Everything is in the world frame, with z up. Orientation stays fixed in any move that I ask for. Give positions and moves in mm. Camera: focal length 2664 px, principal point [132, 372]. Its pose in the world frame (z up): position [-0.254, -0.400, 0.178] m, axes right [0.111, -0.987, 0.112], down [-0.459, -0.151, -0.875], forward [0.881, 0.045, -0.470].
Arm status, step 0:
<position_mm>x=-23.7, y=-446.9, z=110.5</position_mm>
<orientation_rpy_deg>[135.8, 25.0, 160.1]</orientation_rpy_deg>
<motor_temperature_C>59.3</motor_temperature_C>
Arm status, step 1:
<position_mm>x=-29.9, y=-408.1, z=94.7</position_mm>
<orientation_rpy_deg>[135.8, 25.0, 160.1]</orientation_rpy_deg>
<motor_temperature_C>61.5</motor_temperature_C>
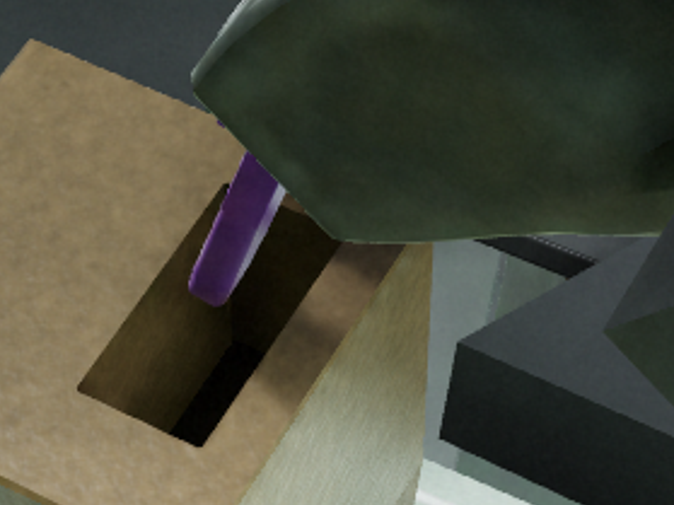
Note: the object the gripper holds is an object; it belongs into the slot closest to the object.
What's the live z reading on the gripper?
94.7 mm

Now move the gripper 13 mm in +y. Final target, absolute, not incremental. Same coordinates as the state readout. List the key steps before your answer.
Now at x=-29.9, y=-408.1, z=94.7
Move by x=0.0, y=13.0, z=0.0
x: -29.9 + 0.0 = -29.9
y: -408.1 + 13.0 = -395.1
z: 94.7 + 0.0 = 94.7
Answer: x=-29.9, y=-395.1, z=94.7

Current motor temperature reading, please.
61.5 C
